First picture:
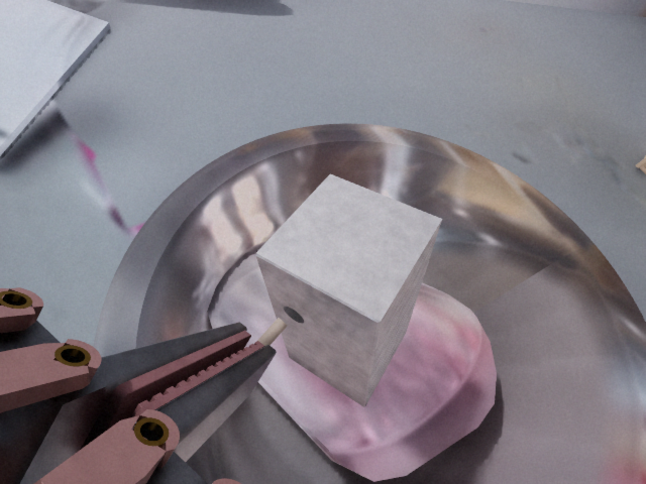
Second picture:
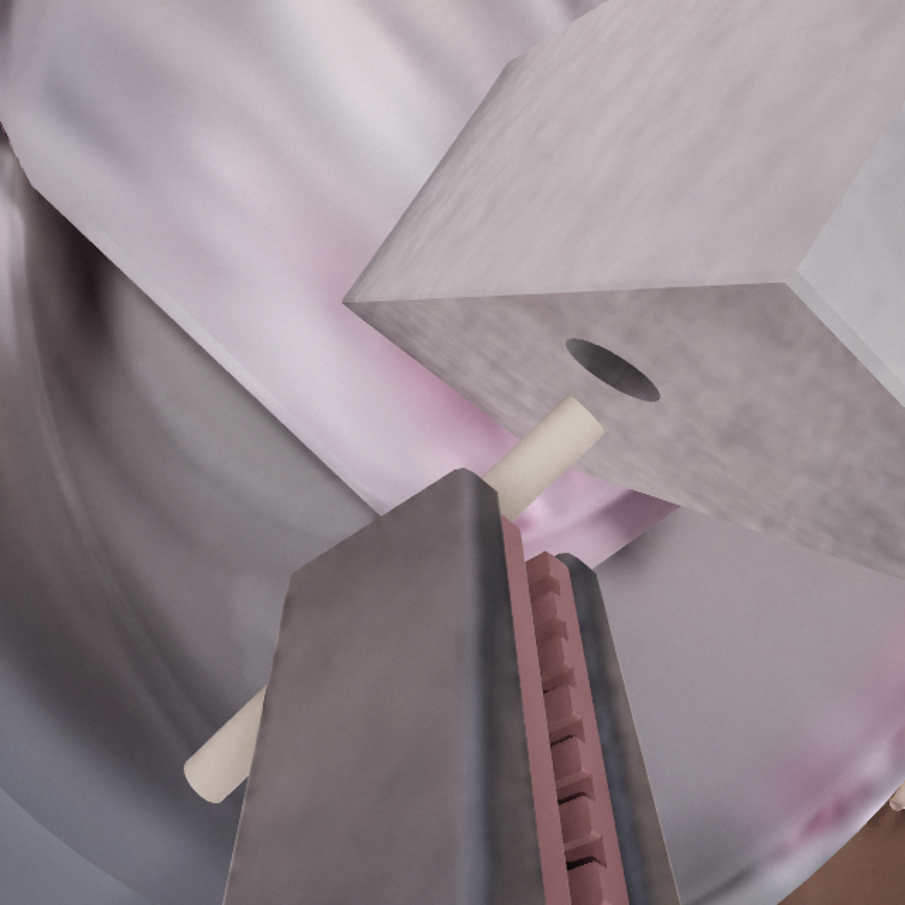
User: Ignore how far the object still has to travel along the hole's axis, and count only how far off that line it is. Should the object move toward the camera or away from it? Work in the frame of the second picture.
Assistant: away
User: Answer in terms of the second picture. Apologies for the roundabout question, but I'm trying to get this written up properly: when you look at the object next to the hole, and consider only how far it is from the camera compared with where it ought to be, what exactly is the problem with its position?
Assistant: It's too close to the camera
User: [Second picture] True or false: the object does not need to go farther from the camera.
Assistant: False
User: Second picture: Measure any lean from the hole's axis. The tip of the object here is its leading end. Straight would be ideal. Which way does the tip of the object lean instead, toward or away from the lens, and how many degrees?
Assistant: Toward the lens, 4.9°
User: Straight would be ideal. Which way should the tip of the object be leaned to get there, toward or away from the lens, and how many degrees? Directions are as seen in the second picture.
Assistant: Away from the lens, 4.9°
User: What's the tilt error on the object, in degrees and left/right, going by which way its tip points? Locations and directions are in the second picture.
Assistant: 12.9° right
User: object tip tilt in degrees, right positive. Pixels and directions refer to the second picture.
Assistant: 12.9
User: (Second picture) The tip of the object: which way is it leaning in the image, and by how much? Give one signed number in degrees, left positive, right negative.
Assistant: -12.9°
